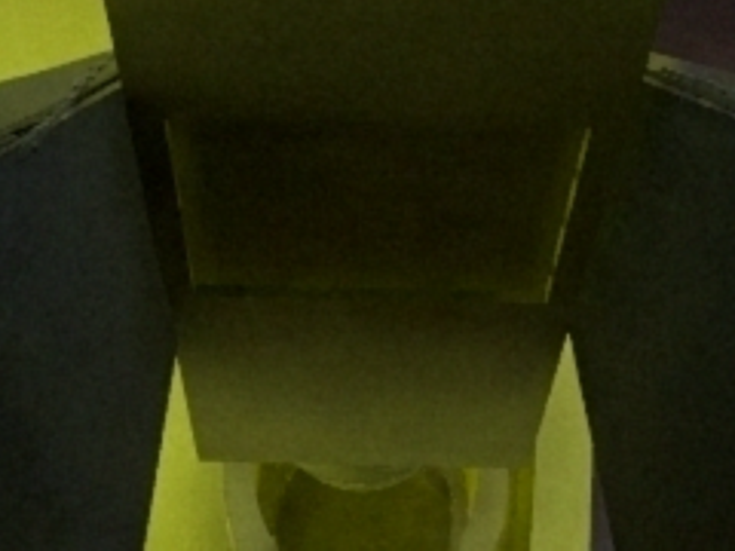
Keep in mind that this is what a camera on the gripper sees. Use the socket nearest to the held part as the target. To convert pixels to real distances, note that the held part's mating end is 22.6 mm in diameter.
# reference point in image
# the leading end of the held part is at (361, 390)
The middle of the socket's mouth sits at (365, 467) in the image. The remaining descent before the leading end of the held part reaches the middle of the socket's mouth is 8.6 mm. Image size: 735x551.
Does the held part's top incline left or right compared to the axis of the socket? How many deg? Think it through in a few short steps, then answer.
Leading end at (361, 390)
50 mm back along its center line: (369, 179)
If it were straight, that would be at (370, 166)
The difference has a component of 0.9 px left
At about 11.65 px/mm, that's 0.9 / 11.65 = 0.1 mm
Its top leans asin(0.1 / 50) = 0° that way
=> 0 degrees

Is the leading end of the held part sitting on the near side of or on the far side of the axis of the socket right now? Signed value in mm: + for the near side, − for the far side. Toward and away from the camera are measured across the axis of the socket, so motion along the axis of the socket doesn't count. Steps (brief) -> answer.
Leading end at (361, 390), socket at (365, 467)
Gap along the axis ≈ 8.6 mm
Pushed straight in, it lands at (360, 419)
Its miss has a component of 48.1 px to the far side
Scale that way ≈ 9.55 px/mm
Offset = 48.1 / 9.55 = 5.0 mm
=> -5.0

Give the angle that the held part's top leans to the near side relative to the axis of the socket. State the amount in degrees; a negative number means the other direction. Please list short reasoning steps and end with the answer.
If it were straight, the held part would be seen about 20° from end-on
It's seen about 19° from end-on
Its top leans 20 - 19 = 1° to the near side, so its leading end points to the far side
=> 1
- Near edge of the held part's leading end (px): (356, 494)
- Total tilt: 1 degree
